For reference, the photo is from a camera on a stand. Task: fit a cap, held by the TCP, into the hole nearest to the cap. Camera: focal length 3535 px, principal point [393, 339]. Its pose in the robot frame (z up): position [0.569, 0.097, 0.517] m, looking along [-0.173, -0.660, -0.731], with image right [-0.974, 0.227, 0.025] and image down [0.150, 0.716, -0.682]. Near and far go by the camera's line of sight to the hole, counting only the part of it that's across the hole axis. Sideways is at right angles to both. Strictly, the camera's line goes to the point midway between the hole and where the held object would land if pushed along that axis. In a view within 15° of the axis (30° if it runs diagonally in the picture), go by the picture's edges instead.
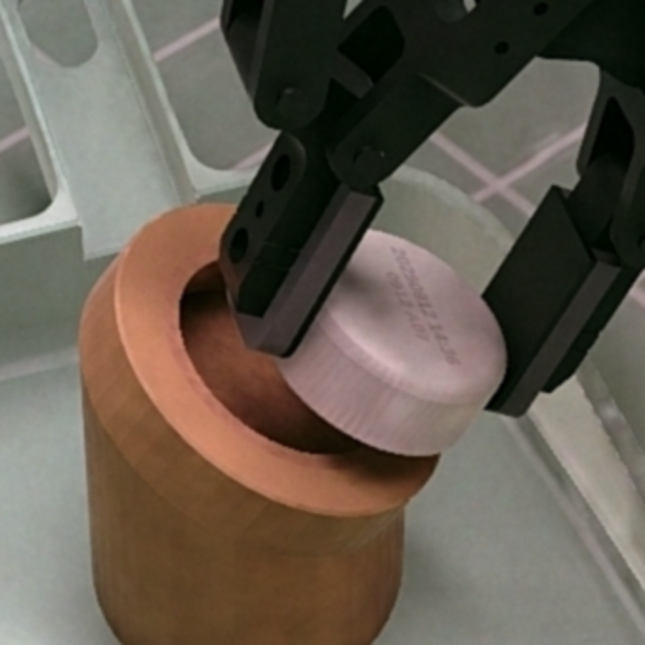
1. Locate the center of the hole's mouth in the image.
[285, 354]
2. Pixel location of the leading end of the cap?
[365, 369]
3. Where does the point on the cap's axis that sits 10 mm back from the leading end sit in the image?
[393, 330]
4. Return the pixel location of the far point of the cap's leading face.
[407, 322]
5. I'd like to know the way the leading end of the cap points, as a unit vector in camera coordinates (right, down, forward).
[-0.49, 0.69, 0.53]
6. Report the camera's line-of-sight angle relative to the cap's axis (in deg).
57
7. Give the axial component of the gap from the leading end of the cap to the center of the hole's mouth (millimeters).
6.2
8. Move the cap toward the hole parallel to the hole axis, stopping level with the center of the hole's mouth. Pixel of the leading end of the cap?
[347, 389]
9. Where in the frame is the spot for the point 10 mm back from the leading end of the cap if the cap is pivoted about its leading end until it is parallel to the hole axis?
[395, 336]
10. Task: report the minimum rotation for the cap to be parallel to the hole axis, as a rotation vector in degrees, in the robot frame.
[-7, 0, -4]
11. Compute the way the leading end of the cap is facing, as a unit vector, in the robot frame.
[0.49, 0.03, -0.87]
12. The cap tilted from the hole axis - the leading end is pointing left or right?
Right
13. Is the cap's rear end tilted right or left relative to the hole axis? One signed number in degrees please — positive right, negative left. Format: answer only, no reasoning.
-5
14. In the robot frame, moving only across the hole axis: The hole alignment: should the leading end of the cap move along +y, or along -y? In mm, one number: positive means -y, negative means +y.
4.8
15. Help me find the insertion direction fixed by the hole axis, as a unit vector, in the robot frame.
[0.49, -0.12, -0.86]
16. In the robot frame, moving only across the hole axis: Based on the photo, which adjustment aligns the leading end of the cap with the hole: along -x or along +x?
+x
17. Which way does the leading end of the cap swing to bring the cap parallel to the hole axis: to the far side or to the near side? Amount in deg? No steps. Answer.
6 degrees to the far side
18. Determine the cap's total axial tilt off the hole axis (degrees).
8
